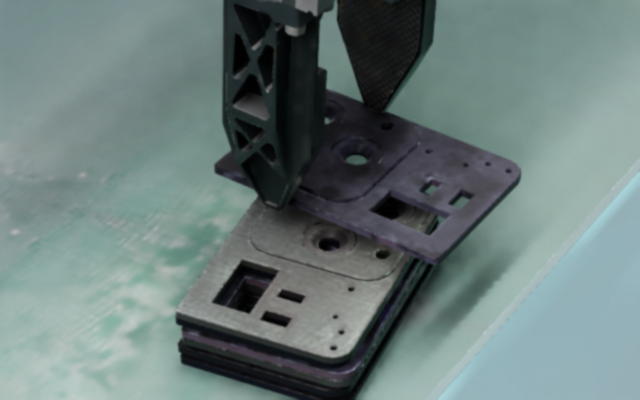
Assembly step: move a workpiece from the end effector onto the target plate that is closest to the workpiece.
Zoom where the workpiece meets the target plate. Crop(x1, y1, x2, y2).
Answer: crop(200, 10, 590, 400)
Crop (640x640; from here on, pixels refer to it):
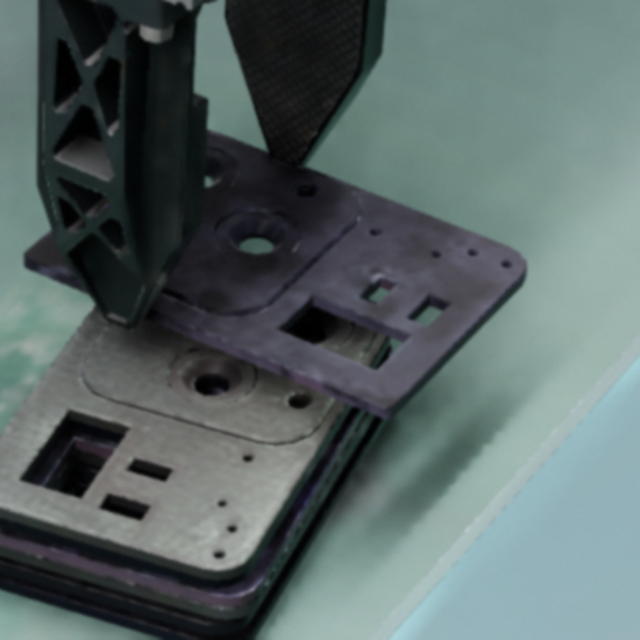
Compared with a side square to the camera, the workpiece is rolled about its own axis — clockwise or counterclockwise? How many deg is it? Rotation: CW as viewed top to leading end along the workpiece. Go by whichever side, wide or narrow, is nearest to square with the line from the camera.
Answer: clockwise, 31 degrees
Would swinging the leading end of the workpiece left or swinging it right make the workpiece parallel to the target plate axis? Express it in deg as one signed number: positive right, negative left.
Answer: +1
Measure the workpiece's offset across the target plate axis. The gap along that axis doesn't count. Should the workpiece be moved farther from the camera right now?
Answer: No
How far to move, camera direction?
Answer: 12.6 mm toward the camera.
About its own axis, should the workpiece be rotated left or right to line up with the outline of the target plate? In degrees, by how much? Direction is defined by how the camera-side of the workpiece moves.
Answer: right, 10 degrees
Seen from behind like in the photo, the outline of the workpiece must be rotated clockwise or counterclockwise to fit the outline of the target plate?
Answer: counterclockwise
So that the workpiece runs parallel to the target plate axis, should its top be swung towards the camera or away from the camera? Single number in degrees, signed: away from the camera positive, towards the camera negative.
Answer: -1
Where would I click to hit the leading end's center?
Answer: (279, 267)
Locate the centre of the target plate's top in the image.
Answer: (235, 344)
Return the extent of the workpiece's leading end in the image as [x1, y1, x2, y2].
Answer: [19, 127, 539, 421]
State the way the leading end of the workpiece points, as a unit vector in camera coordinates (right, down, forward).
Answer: [-0.01, 0.79, 0.62]
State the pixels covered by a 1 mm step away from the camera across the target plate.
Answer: 3.7
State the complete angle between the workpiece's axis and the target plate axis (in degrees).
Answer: 2 degrees
